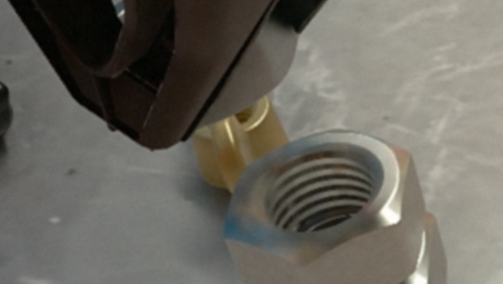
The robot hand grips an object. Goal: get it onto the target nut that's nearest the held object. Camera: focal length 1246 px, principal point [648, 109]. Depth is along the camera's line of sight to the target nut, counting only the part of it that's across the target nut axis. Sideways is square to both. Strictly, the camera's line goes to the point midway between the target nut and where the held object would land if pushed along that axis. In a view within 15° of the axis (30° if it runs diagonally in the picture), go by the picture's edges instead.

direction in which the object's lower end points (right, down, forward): [0.22, 0.80, 0.56]
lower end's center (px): [211, 83]
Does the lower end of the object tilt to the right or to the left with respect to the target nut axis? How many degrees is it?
5.5° right
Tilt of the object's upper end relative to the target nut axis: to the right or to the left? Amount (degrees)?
5.5° left
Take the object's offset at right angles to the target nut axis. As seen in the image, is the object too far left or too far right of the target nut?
Too far left
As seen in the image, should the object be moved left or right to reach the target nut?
Right
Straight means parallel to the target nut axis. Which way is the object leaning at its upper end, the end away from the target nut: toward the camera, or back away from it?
Back away from it
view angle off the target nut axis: 50.0°
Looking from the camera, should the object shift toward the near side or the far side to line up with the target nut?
Near side
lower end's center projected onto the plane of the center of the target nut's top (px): [233, 142]
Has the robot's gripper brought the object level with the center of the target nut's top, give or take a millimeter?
no
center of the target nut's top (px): [318, 185]
